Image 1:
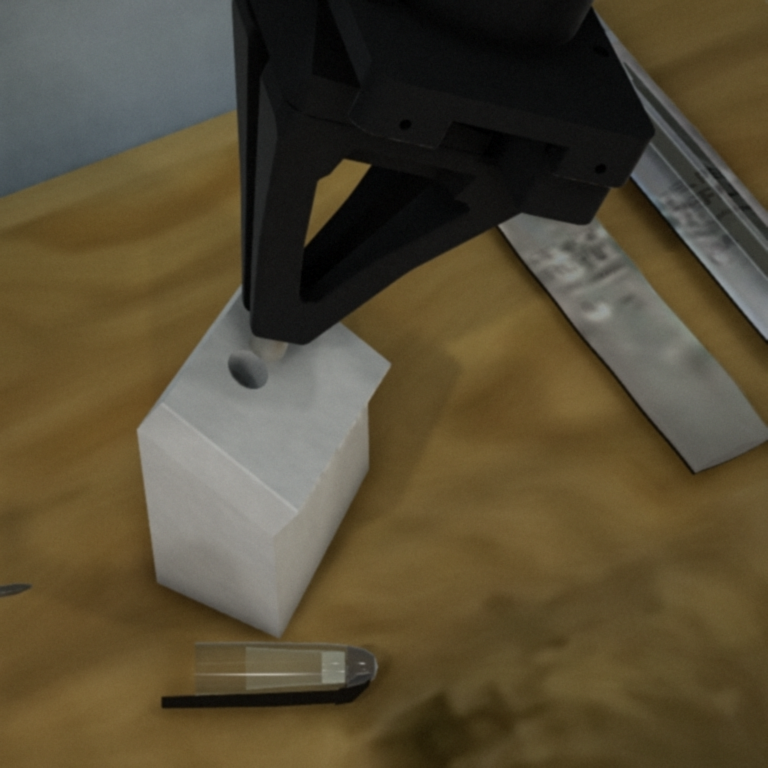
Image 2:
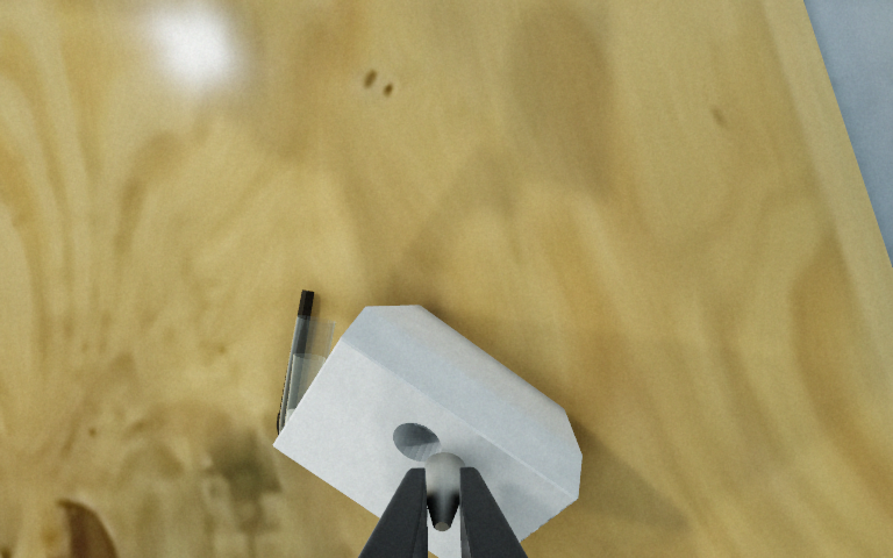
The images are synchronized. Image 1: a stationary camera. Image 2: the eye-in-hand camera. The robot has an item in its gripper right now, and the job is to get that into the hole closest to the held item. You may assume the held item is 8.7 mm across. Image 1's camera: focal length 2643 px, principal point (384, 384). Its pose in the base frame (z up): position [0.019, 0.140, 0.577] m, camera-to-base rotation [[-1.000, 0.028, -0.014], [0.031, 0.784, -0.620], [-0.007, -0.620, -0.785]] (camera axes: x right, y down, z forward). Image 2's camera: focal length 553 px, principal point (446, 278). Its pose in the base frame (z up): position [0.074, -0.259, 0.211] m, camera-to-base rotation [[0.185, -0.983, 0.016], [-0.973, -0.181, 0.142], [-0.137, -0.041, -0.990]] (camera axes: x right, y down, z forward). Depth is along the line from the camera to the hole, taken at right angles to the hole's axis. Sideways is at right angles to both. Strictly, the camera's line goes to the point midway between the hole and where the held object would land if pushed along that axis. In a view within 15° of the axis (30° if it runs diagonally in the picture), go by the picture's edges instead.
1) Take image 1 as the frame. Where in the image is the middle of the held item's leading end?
(265, 348)

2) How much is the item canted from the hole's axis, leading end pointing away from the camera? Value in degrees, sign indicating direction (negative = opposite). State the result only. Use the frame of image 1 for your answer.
-9

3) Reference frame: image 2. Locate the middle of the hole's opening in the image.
(416, 442)

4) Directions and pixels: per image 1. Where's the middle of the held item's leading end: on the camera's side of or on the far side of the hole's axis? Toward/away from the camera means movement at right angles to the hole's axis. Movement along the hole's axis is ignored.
far side

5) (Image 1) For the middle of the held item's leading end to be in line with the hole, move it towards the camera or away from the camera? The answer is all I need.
towards

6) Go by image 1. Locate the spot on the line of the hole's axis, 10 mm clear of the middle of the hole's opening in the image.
(268, 347)

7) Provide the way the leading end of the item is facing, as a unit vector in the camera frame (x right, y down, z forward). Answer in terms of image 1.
[-0.41, 0.70, 0.59]

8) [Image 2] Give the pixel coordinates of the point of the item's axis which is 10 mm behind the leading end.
(442, 507)

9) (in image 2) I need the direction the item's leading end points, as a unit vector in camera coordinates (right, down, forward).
[0.03, -0.41, 0.91]

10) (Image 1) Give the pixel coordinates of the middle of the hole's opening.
(248, 369)

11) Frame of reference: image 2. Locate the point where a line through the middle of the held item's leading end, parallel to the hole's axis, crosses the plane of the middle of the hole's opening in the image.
(446, 464)

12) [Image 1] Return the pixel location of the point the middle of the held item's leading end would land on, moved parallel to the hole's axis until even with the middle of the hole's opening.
(263, 350)

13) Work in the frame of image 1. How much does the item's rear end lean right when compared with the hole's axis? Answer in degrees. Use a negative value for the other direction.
-12

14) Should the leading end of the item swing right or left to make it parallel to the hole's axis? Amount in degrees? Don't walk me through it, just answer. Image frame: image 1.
left, 12°

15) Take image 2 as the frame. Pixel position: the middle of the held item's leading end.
(444, 469)

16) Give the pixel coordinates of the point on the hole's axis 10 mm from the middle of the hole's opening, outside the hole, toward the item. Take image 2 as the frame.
(399, 479)

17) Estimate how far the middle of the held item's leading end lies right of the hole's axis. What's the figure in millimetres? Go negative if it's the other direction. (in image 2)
+7.3

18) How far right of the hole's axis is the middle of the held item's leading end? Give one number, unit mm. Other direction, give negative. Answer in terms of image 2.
+7.3
